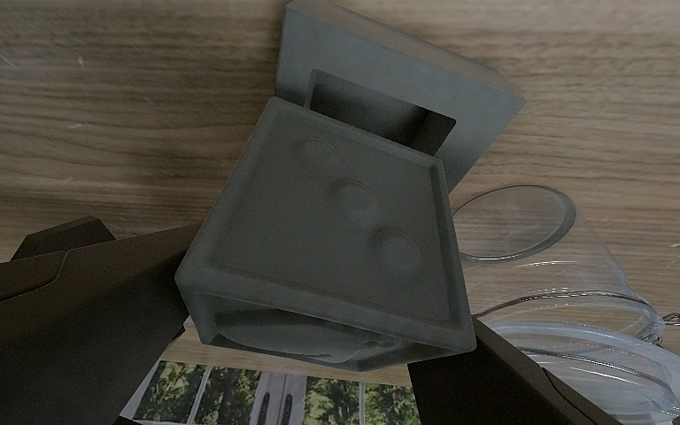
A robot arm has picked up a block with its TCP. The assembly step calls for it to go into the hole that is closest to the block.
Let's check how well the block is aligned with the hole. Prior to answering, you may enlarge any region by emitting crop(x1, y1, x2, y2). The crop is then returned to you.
crop(110, 5, 530, 425)
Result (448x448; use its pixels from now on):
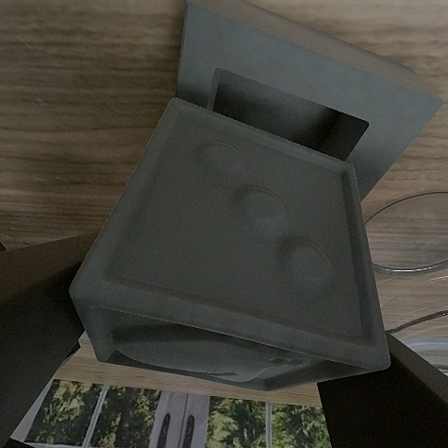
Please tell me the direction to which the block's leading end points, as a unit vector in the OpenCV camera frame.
[0.11, -0.78, 0.61]
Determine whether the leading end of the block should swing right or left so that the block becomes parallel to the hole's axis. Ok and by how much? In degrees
Left, 1°
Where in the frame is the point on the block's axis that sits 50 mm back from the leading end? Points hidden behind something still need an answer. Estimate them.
[213, 343]
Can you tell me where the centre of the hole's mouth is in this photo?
[267, 163]
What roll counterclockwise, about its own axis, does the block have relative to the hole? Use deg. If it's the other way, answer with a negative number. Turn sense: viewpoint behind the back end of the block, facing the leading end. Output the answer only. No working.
-3
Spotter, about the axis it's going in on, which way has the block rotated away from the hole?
Clockwise
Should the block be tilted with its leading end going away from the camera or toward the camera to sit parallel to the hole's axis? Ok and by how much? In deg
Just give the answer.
Away, 6°
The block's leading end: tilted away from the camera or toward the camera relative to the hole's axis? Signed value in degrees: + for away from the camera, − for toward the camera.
-6
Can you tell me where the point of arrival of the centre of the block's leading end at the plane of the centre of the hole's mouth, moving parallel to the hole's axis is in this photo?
[244, 160]
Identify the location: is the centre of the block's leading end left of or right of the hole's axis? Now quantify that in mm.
Left, 9.2 mm
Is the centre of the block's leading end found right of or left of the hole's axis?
Left
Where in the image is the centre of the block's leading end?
[239, 193]
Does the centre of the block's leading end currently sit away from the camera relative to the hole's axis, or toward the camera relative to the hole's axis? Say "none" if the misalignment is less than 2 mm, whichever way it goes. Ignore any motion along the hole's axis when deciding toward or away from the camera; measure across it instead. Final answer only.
none
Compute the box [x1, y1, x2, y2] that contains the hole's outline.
[188, 66, 371, 225]
